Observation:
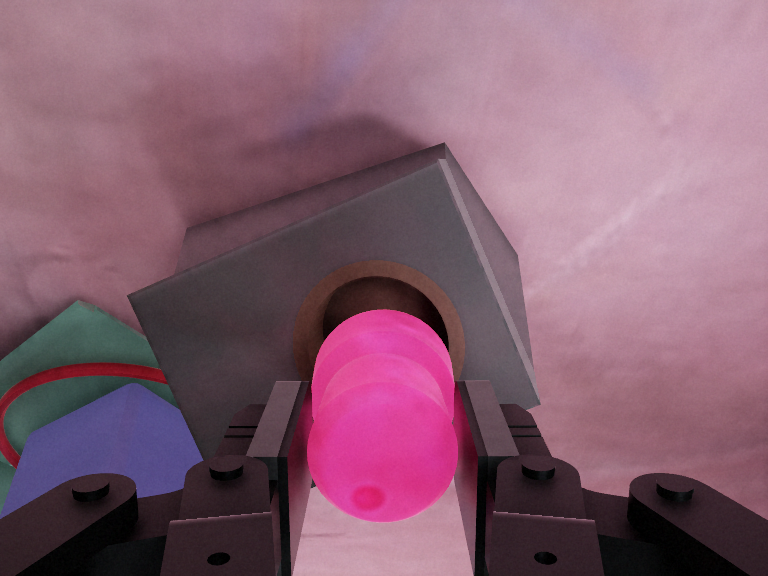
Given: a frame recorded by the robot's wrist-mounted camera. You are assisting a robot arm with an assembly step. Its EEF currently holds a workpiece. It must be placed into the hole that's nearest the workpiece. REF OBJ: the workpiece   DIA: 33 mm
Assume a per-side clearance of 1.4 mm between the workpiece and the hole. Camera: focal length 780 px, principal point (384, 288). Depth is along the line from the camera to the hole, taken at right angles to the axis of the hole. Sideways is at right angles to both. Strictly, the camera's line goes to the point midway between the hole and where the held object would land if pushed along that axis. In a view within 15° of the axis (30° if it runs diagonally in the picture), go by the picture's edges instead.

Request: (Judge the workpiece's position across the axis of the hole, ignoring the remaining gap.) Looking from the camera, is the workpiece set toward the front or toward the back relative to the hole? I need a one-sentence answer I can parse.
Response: It is set toward the back.
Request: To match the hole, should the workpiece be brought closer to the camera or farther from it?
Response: Closer
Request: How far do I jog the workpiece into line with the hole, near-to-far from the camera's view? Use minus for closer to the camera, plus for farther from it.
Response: -2.7 mm
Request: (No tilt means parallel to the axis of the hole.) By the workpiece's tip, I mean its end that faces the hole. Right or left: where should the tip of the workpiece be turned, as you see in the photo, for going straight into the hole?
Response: right
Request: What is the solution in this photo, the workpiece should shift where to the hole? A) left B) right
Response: A
